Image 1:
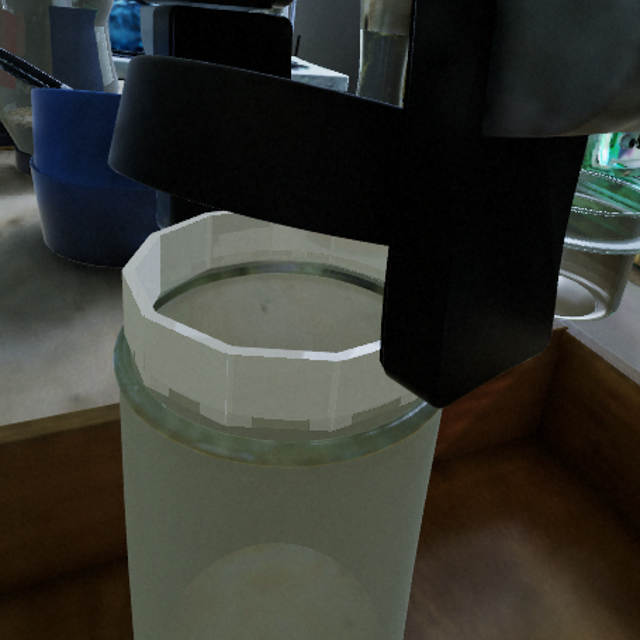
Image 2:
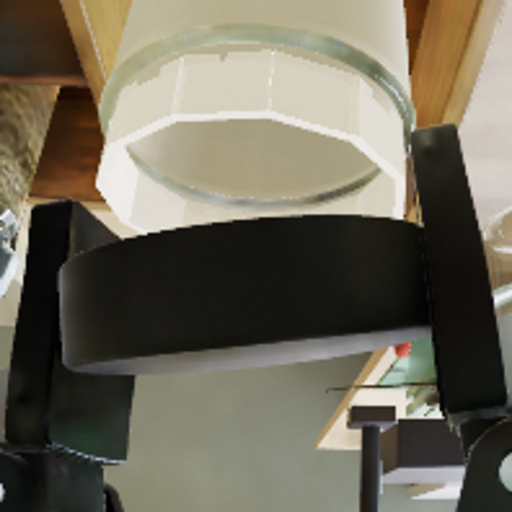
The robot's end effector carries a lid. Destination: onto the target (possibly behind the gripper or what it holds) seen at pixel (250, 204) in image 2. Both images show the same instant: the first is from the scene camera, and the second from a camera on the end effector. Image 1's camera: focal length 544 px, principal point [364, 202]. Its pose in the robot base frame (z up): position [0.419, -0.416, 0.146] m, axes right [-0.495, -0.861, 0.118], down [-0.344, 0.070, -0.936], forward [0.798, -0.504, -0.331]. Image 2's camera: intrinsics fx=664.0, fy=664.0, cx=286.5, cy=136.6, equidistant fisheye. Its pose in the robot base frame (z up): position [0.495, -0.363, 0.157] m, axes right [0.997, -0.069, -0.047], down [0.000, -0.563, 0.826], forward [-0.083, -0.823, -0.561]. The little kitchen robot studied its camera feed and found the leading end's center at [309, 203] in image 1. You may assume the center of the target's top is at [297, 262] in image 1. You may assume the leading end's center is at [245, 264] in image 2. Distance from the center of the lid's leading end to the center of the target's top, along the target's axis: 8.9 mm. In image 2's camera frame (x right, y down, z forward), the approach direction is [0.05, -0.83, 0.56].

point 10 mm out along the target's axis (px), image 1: [303, 195]
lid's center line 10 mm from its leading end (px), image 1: [325, 130]
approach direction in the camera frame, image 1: [-0.12, 0.94, 0.33]
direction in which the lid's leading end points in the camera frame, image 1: [-0.23, 0.97, 0.10]
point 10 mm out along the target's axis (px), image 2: [244, 268]
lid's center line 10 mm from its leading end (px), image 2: [252, 335]
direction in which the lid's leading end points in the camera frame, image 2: [-0.11, -0.92, 0.38]
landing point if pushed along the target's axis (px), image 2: [250, 207]
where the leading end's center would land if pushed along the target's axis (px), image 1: [304, 262]
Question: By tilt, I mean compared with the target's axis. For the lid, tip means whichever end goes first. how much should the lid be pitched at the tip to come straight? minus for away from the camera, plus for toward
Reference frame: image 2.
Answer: -11.1°
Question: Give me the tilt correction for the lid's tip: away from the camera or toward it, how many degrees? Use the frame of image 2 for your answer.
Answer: Away from the camera, 11.1°
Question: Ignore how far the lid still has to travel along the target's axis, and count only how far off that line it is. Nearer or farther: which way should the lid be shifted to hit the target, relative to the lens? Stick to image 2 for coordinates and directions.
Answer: Nearer
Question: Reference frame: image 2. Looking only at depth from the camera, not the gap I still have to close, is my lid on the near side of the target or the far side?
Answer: It's on the far side.
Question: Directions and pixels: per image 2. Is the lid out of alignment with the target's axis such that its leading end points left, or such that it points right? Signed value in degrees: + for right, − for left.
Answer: -9.8
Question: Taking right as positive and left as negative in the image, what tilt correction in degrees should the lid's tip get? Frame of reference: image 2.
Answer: 9.8°
